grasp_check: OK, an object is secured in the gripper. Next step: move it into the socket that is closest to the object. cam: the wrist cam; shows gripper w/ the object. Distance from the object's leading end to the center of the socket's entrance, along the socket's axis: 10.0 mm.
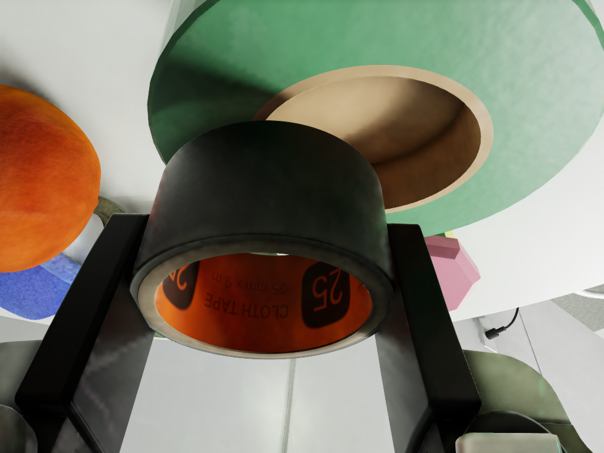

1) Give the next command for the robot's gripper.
Tilt the object's rear end 11° away from the camera, pivoting on its leading end. Move the object 19.7 mm right and 3.3 mm towards the camera. Then push it straight in.
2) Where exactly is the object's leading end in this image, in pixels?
(272, 205)
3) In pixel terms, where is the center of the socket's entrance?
(363, 159)
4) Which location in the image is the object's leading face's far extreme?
(280, 265)
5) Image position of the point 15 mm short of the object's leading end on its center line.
(269, 264)
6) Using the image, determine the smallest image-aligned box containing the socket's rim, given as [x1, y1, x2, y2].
[254, 76, 481, 211]
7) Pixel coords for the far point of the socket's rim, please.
(354, 212)
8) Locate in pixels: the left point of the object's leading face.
(164, 208)
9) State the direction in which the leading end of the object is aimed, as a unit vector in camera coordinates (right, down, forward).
[0.00, -0.78, 0.62]
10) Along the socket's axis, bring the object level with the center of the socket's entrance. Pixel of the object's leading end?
(274, 167)
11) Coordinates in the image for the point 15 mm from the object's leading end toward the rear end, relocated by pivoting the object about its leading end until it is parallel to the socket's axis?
(268, 271)
